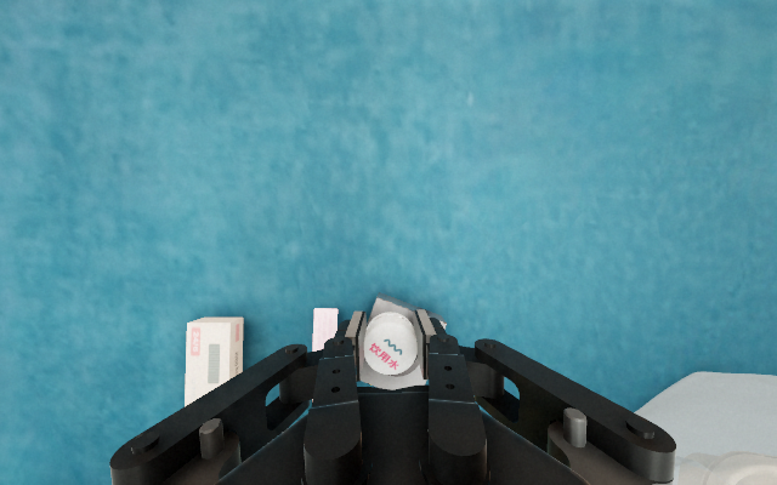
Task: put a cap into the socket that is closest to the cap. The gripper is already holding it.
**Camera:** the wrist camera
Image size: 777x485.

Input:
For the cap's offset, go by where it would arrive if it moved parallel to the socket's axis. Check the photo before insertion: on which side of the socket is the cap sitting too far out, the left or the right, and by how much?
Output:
The left, 4.3 mm
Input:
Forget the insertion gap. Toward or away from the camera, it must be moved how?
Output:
Away from the camera
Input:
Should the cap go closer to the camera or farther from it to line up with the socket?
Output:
Farther
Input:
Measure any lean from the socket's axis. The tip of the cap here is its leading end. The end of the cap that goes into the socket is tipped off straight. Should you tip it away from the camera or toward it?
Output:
away
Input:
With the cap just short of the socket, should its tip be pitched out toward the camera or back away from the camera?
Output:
Back away from the camera
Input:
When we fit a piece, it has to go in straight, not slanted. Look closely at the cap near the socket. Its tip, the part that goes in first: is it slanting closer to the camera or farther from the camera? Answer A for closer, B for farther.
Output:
A
